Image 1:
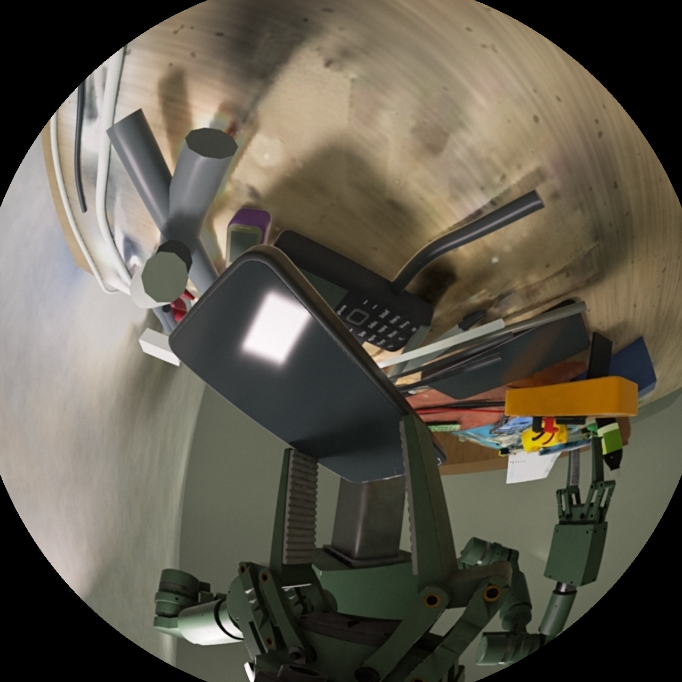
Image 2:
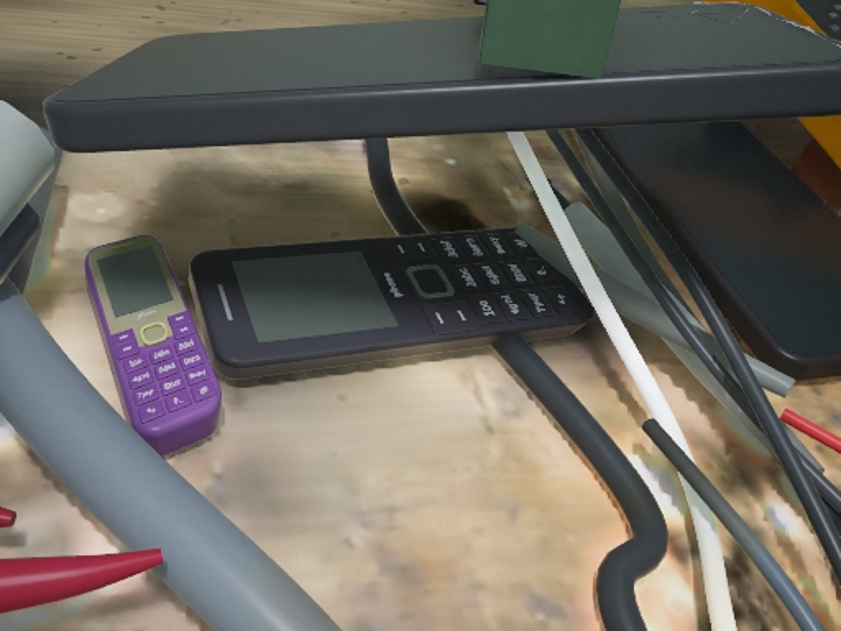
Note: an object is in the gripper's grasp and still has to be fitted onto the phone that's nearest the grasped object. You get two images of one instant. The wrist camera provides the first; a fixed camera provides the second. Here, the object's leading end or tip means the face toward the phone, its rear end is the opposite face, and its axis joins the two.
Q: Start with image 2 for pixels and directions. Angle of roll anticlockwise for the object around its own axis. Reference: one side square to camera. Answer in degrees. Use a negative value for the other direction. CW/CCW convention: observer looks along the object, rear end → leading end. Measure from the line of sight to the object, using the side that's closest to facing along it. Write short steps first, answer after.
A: Across its leading end, its midline runs from [110, 107] to [801, 70]
Square to the camera, that would run from [108, 108] to [798, 68]
So it's rolled about 1° clockwise
Final answer: -1

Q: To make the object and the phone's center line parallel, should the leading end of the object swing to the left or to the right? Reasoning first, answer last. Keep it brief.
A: Leading end at [446, 89]
10 mm back along its center line: [444, 45]
If it were straight, that would be at [454, 49]
The difference has a component of 11.0 px to the left
At about 4.33 px/mm, that's 11.0 / 4.33 = 2.5 mm
Its rear end leans asin(2.5 / 10) = 14° that way, so its leading end points to the right
Final answer: left

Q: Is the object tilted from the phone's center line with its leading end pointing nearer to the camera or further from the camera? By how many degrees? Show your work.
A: If it were straight, the object would be seen about 64° from end-on
It's seen about 76° from end-on
Its rear end leans 76 - 64 = 12° further from the camera, so its leading end points nearer to the camera
Final answer: 12° nearer

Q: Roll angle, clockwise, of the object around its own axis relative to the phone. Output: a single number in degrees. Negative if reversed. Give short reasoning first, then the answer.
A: Across its leading end, its midline runs from [110, 107] to [801, 70]
Matched to the phone, that would run from [81, 145] to [731, 45]
So it's rolled about 22° clockwise
Final answer: +22

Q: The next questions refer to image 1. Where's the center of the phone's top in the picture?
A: [341, 309]

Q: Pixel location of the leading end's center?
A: [329, 408]

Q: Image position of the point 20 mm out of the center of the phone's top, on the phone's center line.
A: [337, 335]

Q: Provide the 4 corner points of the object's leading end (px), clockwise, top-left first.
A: [267, 231], [448, 451], [355, 473], [172, 332]

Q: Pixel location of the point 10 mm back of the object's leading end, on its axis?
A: [326, 424]

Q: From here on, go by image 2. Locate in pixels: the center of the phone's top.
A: [391, 283]

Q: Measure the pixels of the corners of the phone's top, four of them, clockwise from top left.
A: [192, 248], [520, 224], [582, 316], [216, 362]

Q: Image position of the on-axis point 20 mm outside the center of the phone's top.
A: [401, 229]

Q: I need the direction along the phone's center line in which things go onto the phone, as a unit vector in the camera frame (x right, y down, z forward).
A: [-0.18, 0.72, 0.67]

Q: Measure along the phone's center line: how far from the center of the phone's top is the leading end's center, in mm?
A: 63.6 mm

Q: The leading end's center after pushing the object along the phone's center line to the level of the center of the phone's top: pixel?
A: [403, 286]

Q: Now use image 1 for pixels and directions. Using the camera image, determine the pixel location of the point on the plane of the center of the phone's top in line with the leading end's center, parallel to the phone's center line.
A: [344, 313]

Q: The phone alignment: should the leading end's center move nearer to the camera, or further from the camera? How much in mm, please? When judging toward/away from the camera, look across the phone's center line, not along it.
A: 3.1 mm nearer
